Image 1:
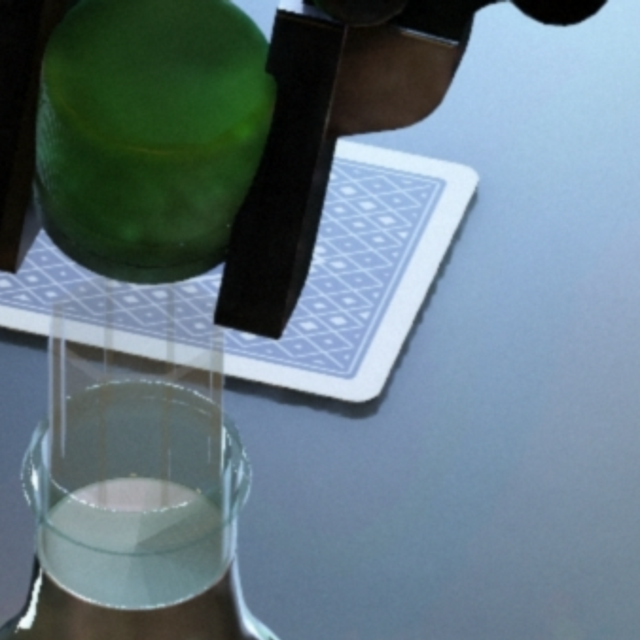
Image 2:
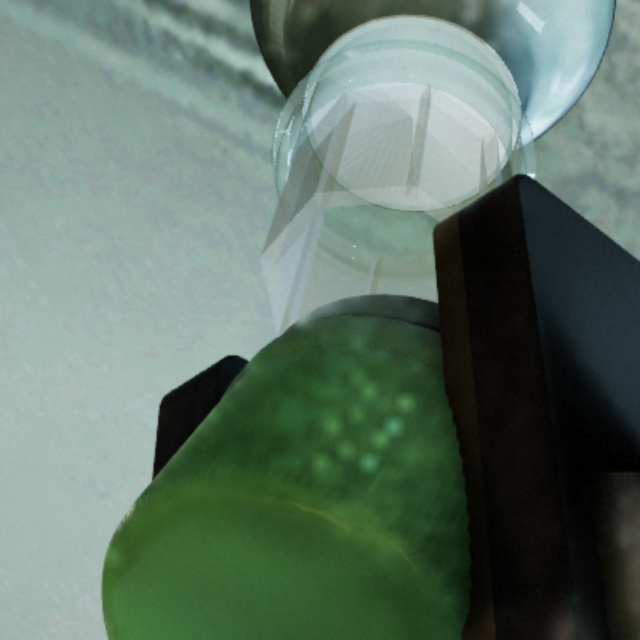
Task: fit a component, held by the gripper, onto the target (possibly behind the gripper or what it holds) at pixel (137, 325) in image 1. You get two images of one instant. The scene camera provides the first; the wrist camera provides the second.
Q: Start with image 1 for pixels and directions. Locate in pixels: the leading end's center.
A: [144, 193]

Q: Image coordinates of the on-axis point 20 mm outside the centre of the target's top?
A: [137, 183]

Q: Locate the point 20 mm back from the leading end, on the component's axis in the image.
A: [158, 81]

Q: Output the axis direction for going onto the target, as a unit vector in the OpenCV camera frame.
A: [-0.01, 0.76, 0.65]

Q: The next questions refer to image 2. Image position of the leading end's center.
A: [410, 442]

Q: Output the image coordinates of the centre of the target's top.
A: [382, 290]

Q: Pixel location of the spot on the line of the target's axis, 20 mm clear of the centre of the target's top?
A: [354, 452]

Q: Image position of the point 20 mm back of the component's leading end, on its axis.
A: [301, 629]

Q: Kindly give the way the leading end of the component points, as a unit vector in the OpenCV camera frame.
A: [0.30, -0.39, 0.87]

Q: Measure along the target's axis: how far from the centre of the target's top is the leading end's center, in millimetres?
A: 15 mm

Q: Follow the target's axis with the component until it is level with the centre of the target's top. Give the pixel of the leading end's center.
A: [423, 326]

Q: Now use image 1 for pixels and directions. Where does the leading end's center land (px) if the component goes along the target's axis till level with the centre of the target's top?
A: [144, 298]

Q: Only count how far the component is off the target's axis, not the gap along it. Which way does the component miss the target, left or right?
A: right

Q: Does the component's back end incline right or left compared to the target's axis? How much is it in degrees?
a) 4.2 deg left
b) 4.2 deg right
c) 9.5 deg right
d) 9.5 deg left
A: b

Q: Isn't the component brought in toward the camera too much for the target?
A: No

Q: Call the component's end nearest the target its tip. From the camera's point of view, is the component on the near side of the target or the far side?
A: The far side.

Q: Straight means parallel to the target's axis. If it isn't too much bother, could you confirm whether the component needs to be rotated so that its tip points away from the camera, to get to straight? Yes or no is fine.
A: No

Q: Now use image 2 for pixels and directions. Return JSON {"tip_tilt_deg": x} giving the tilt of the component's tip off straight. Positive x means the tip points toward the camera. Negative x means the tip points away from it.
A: {"tip_tilt_deg": -3.6}

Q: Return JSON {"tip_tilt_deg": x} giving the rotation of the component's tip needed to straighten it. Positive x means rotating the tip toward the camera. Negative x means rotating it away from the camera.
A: {"tip_tilt_deg": 3.6}
